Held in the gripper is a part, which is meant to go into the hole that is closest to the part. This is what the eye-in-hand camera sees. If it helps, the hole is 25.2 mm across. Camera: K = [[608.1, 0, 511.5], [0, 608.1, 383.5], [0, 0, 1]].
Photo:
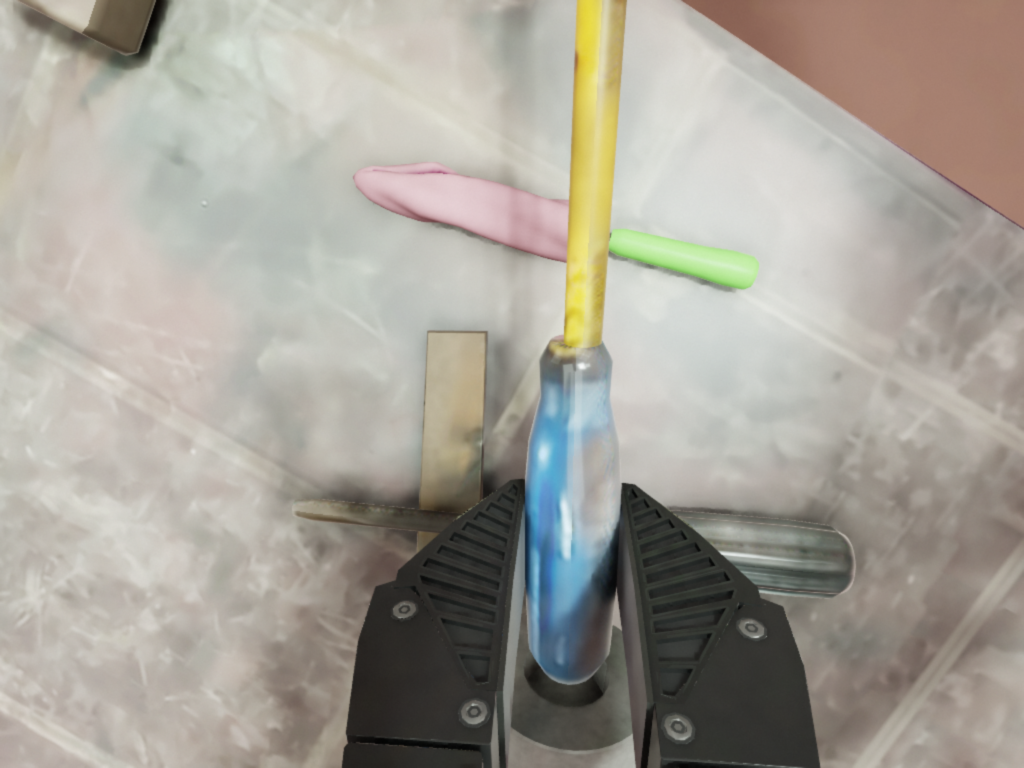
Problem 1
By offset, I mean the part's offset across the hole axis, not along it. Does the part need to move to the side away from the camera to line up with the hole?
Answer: Yes
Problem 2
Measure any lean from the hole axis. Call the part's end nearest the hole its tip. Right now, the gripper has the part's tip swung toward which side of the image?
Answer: Right
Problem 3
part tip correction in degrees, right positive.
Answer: -4
